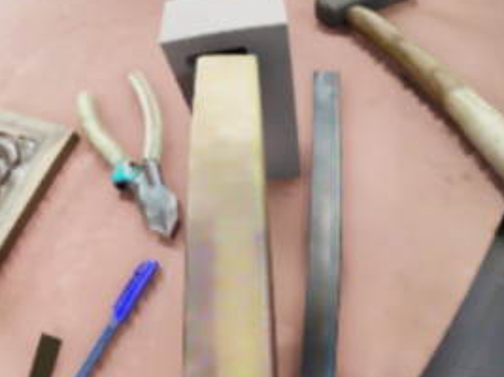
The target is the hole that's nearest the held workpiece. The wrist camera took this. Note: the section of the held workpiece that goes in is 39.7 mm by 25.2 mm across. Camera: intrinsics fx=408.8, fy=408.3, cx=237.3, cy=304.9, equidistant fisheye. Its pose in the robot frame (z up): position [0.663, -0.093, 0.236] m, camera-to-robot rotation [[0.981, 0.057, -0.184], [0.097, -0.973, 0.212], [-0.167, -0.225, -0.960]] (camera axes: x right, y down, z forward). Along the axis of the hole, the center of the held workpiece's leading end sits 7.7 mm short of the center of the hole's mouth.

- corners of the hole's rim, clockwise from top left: (184, 56), (245, 46), (258, 106), (206, 113)
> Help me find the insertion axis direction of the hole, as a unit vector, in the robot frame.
[-0.13, 0.99, 0.00]
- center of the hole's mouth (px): (224, 82)
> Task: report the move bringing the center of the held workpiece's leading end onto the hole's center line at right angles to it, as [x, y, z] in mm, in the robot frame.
[-2.4, -0.3, -3.6]
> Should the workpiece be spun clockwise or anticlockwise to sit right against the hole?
anticlockwise
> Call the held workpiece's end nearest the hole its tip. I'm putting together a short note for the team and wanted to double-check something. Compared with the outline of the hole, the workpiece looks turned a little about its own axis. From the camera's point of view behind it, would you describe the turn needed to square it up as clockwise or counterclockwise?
Counterclockwise
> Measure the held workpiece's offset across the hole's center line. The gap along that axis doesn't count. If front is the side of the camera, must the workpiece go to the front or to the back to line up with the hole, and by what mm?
To the back, 4 mm.
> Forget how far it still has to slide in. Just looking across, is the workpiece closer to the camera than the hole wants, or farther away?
closer
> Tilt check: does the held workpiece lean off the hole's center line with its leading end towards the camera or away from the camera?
away
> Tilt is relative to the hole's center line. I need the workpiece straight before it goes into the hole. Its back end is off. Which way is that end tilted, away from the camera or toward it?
Toward the camera.
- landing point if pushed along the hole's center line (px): (227, 76)
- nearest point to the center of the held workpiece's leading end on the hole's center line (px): (224, 94)
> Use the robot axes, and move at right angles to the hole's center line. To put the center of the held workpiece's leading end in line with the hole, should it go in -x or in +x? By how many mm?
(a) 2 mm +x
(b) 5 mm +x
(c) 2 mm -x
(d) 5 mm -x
c
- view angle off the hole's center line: 45°
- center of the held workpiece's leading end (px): (228, 88)
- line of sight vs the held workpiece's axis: 40°
